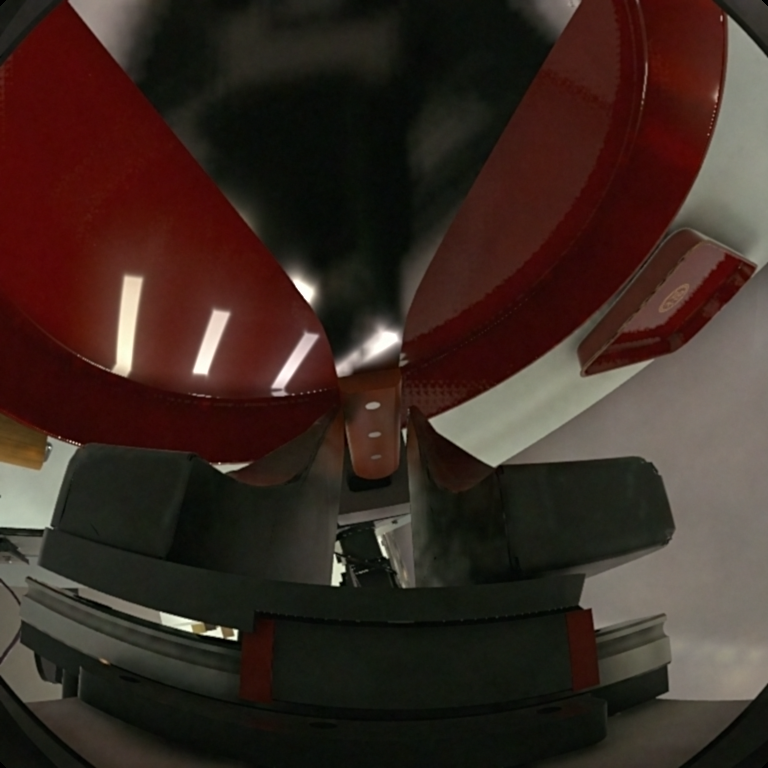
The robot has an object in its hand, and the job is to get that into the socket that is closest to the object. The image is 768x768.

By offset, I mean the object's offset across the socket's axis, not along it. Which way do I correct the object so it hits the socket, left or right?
left
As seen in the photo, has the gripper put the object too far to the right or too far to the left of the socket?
It has put it too far to the right.
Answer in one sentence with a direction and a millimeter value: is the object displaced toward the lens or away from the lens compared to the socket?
It is displaced 3.4 mm away from the lens.
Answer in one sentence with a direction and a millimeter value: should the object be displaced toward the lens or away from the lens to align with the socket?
It should be displaced 3.4 mm toward the lens.
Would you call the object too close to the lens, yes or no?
No
